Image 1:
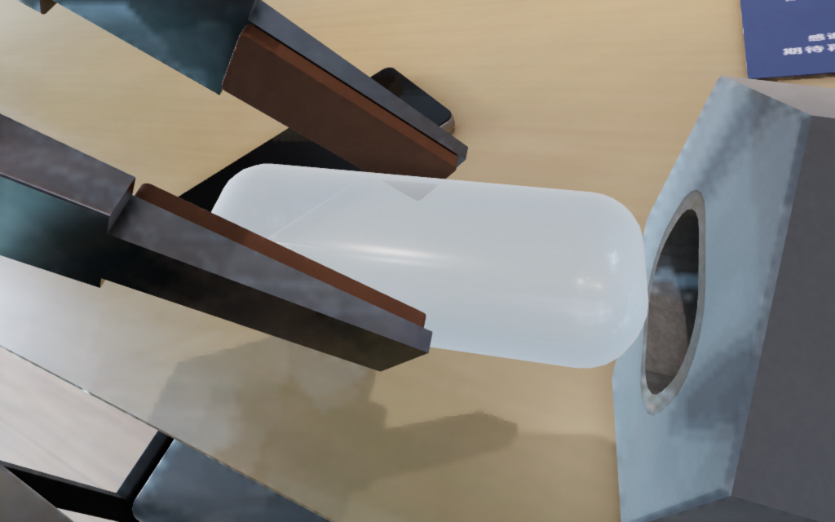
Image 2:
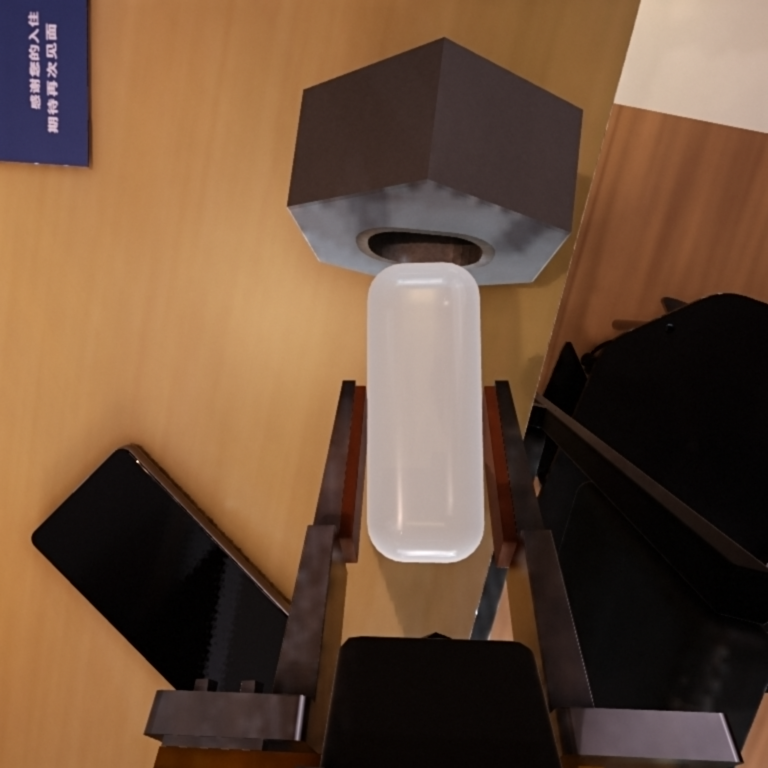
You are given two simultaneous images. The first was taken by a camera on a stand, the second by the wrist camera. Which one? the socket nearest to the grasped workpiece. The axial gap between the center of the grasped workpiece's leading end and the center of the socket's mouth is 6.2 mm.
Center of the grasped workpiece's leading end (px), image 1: (640, 284)
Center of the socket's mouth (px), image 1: (669, 299)
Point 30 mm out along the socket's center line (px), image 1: (515, 266)
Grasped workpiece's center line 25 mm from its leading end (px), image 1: (508, 269)
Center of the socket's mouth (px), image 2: (424, 250)
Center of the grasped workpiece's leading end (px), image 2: (422, 266)
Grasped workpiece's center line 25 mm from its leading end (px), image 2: (423, 346)
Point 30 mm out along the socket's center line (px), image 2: (413, 343)
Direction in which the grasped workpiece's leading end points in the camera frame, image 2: [0.00, -1.00, 0.09]
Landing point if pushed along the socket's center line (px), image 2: (425, 247)
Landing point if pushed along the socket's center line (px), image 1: (675, 292)
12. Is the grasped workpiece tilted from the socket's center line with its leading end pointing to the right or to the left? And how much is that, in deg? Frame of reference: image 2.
Left, 7°
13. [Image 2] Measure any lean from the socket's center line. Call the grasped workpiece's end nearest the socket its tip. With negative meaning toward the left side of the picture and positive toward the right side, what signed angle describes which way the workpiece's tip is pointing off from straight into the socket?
-7°
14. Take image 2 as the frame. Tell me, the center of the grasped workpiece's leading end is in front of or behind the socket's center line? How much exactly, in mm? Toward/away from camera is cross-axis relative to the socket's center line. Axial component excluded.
In front, 3.2 mm
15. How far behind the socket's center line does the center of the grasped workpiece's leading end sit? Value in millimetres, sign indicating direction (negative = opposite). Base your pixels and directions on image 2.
-3.2
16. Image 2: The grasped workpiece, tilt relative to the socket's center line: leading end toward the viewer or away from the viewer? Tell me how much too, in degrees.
Away, 1°
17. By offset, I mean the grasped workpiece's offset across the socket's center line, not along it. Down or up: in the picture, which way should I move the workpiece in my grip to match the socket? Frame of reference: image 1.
down
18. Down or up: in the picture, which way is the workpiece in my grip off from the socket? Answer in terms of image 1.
up
